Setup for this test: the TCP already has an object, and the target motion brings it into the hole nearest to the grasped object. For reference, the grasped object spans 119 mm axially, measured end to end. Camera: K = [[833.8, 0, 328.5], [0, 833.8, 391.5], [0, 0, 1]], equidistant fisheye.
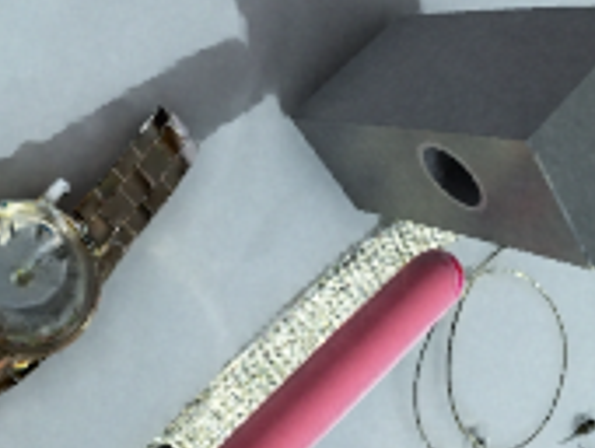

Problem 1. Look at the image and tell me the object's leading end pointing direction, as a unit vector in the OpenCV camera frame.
[0.68, -0.68, 0.28]

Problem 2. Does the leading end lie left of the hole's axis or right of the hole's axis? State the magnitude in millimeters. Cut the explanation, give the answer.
right, 11.7 mm

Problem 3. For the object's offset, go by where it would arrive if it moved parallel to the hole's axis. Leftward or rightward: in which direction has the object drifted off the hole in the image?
Rightward

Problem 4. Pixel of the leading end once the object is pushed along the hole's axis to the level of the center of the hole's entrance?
(476, 234)

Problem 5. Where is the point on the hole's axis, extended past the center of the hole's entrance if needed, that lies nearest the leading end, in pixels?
(427, 203)

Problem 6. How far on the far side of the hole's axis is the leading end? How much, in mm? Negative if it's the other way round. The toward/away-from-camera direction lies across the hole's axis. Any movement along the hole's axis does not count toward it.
12.8

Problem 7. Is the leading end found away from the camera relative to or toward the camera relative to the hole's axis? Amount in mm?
away, 12.8 mm

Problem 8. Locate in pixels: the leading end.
(453, 260)

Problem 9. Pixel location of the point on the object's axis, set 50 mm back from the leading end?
(288, 424)

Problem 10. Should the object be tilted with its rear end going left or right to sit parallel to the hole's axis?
right

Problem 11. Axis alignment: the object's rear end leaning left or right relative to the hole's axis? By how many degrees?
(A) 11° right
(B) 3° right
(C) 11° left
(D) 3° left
D

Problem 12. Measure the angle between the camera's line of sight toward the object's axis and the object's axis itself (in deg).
61°

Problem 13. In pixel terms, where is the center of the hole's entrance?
(452, 177)

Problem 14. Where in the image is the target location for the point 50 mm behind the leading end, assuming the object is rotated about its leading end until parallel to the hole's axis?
(294, 437)

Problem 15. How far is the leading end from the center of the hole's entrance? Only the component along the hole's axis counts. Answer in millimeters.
8.0 mm

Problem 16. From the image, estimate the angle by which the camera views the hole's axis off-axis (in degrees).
64°

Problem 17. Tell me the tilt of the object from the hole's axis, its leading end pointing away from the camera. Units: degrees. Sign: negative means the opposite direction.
7

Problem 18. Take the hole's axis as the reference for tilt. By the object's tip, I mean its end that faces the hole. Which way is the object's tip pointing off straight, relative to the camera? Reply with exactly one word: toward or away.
away
